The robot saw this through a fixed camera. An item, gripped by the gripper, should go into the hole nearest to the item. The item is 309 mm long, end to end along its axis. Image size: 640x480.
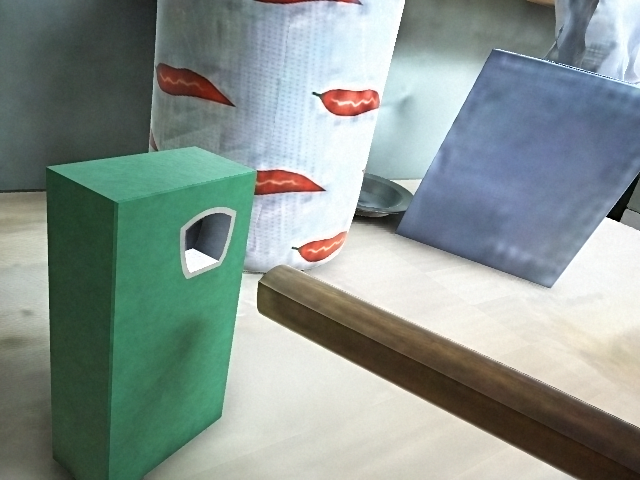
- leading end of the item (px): [270, 286]
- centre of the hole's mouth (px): [207, 241]
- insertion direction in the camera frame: [-0.83, -0.36, 0.43]
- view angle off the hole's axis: 53°
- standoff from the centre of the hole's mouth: 20.0 mm
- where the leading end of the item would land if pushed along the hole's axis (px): [217, 259]
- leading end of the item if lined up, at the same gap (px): [263, 268]
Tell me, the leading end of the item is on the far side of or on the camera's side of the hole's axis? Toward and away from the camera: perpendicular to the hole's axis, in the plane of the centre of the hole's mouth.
far side
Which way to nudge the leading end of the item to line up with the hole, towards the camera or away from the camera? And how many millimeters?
towards, 8.0 mm
